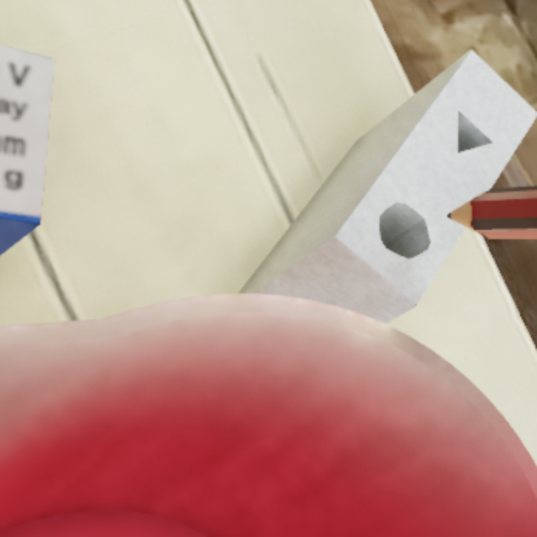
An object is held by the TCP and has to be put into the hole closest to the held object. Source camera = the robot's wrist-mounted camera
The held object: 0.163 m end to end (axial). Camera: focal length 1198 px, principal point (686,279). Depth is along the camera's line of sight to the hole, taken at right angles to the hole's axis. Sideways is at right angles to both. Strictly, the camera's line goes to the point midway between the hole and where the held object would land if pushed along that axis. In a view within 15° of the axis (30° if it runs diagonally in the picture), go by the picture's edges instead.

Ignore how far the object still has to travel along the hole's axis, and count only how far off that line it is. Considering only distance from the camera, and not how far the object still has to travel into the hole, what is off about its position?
It is too close to the camera
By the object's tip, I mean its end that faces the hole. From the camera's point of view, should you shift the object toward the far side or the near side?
The far side
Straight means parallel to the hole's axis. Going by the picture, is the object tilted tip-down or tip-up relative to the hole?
tip-up
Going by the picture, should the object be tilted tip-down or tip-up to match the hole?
tip-down
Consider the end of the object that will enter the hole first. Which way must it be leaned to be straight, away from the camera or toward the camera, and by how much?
Toward the camera, 16.2°
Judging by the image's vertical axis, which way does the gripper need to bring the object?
Up
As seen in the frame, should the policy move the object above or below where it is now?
Above
